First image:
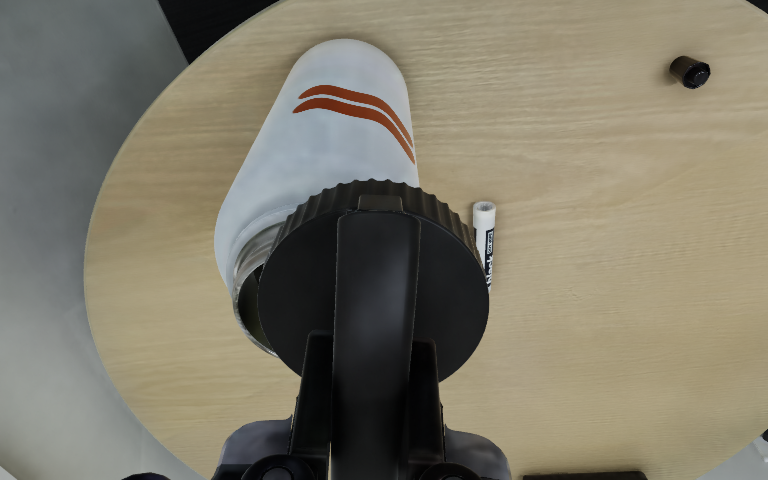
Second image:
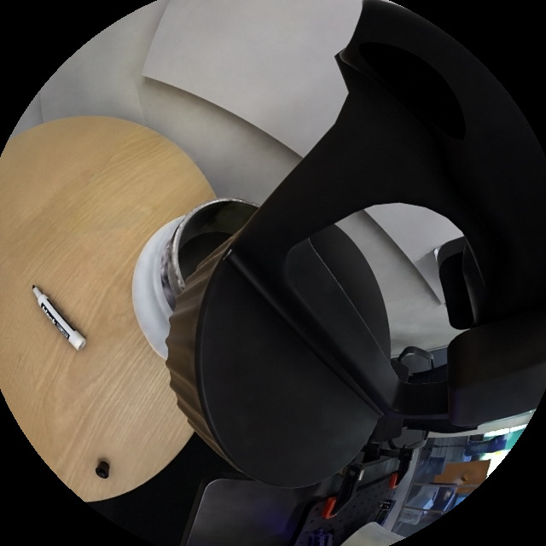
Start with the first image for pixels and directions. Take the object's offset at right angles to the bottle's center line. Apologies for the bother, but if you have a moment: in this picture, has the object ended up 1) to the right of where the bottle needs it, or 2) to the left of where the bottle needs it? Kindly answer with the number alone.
1
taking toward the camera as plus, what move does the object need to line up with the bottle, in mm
-26.9 mm
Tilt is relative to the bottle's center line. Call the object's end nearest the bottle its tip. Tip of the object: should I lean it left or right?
Left.
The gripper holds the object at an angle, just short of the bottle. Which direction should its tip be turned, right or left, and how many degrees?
Left, 2 degrees
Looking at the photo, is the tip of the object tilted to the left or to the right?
To the right.
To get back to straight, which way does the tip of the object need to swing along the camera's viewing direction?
Toward the camera
